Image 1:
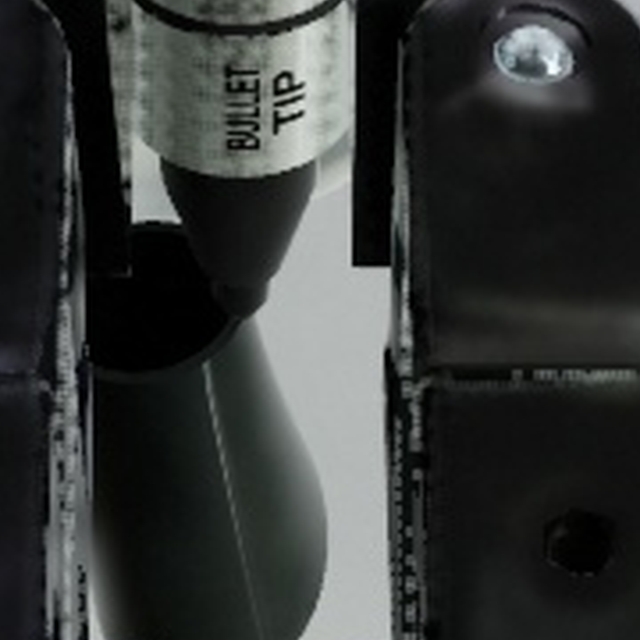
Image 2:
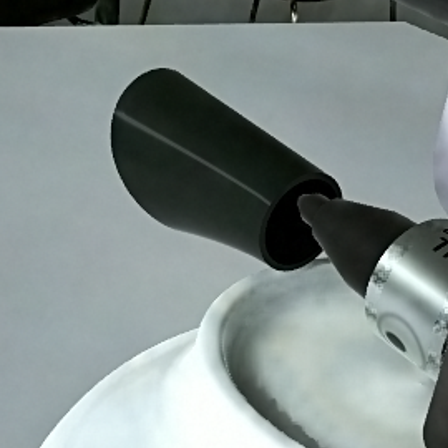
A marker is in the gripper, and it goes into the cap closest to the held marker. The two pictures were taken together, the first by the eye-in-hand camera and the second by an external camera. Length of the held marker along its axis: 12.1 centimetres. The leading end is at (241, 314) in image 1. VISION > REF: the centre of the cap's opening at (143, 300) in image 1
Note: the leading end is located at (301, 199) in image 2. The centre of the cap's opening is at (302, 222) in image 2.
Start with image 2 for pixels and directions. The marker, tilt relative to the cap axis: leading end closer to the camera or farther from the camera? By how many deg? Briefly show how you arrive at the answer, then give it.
If it were straight, the marker would be seen about 49° from end-on
It's seen about 43° from end-on
Its back end leans 49 - 43 = 6° closer to the camera, so its leading end points farther from the camera
Answer: 6° farther
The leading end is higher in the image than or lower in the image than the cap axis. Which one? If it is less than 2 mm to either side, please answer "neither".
Higher
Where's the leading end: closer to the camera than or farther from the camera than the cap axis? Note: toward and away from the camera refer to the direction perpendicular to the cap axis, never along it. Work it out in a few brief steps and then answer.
Image 2: leading end at (301, 199), cap at (302, 222)
Image 1: leading end at (241, 314), cap at (143, 300)
Let g be the gap along the axis, d the offset away from image 2's camera, and s the offset downward in image 2
s ≈ -2.5 mm
In image 2 it looks -1.8 mm out along the axis: 0.76 g + 0.65 d + 0.01 s = -1.8
In image 1 it looks 6.5 mm across the axis (right is positive): -0.74 d + 0.67 s = 6.5
Solving: g = 7.1 mm, d = -11.0 mm
Answer: Closer
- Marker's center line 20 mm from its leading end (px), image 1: (239, 123)
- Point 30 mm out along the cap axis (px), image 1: (80, 6)
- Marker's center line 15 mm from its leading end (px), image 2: (372, 248)
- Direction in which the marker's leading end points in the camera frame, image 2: [-0.56, -0.44, 0.70]
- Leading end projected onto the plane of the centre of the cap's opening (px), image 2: (267, 178)
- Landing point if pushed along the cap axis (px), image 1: (252, 377)
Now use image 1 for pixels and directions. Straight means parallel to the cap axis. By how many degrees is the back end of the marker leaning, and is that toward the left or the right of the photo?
6°, toward the right.
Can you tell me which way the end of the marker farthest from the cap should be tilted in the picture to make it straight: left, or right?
Left
